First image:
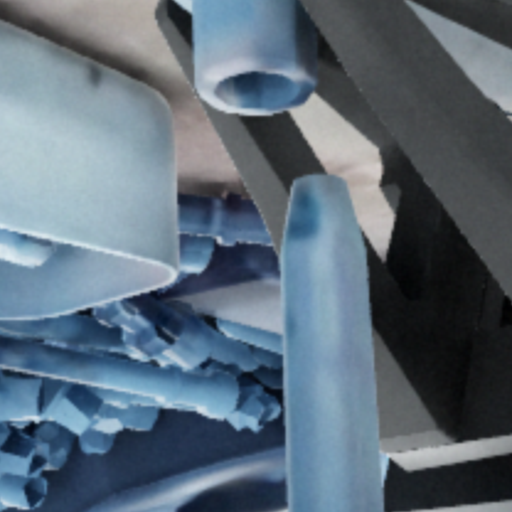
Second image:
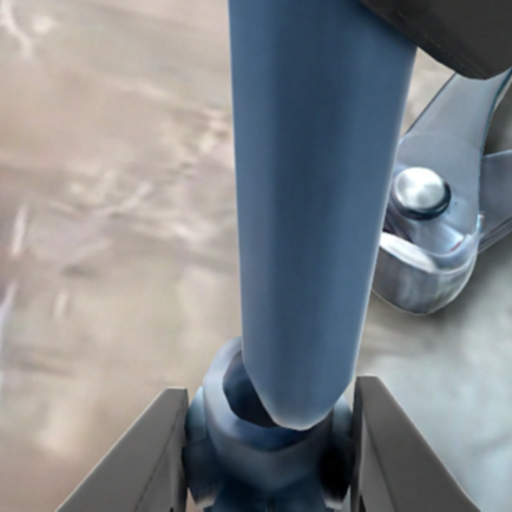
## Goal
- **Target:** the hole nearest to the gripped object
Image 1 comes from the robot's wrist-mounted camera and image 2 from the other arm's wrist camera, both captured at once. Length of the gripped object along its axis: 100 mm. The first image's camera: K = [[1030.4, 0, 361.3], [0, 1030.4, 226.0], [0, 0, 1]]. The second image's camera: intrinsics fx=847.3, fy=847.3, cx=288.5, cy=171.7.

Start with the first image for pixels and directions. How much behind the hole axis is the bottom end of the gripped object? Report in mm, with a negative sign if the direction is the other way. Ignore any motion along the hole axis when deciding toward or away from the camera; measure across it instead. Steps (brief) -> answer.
The first image: leading end at (319, 184), hole at (257, 90)
The second image: leading end at (297, 396), hole at (269, 383)
Let g be the gap along the axis, d the offset away from the first image's camera, and s the offset to the right in the first image
s ≈ 7.1 mm
In the first image it looks 11.6 mm out along the axis: 0.9 g + 0.44 d - 0.01 s = 11.6
In the second image it looks -1.3 mm out along the axis: 0.43 g - 0.6 d - 0.68 s = -1.3
Solving: g = 11.7 mm, d = 2.5 mm
=> 2.5
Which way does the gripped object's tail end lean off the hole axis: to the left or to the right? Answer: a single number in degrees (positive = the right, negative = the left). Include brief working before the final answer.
Leading end at (319, 184)
30 mm back along its center line: (332, 429)
If it were straight, that would be at (333, 430)
The difference has a component of 1.6 px to the left
At about 8.79 px/mm, that's 1.6 / 8.79 = 0.2 mm
Its tail end leans asin(0.2 / 30) = 0° that way
=> 0
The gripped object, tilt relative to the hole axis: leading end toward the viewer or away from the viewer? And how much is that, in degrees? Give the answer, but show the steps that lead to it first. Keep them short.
Leading end at (319, 184)
30 mm back along its center line: (332, 429)
If it were straight, that would be at (333, 430)
The difference has a component of 0.3 px toward the viewer
At about 1.15 px/mm, that's 0.3 / 1.15 = 0.3 mm
Its tail end leans asin(0.3 / 30) = 1° that way, so its leading end points away from the viewer
=> 1° away
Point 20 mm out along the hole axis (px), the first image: (263, 244)
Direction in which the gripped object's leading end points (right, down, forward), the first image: [-0.06, -0.94, 0.32]
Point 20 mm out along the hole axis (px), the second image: (270, 290)
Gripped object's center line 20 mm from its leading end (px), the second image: (305, 285)
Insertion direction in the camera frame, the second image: [-0.02, 0.63, 0.77]
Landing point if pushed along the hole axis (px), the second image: (294, 443)
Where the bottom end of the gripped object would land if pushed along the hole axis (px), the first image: (314, 97)
